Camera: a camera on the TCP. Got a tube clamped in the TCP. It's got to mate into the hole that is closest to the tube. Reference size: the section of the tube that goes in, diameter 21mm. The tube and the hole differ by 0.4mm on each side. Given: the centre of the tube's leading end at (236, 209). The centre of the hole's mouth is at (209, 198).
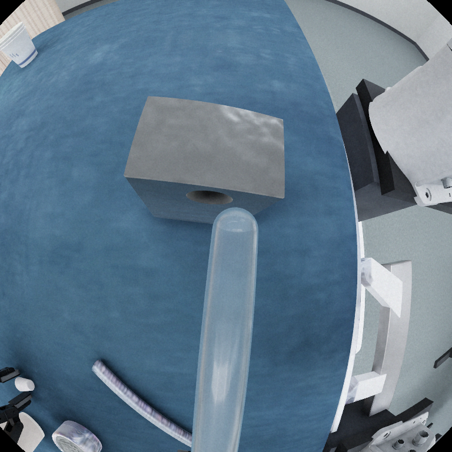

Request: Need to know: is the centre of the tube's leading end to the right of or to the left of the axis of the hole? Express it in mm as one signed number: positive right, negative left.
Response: 13.4

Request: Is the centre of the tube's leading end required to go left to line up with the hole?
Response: Yes

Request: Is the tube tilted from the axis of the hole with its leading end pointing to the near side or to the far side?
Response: Far side

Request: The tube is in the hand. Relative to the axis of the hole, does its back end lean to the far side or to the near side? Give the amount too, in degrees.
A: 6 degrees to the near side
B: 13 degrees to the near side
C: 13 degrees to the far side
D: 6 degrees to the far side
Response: B

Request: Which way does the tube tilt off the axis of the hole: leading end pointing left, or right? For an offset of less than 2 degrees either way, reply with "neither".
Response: neither
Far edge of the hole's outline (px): (210, 204)
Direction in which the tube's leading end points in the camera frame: [0.09, -0.92, 0.38]
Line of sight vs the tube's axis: 63 degrees
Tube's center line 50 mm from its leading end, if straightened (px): (227, 315)
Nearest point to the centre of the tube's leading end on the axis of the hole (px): (208, 205)
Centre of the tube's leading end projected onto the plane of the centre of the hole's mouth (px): (237, 202)
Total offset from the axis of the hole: 13.7 mm
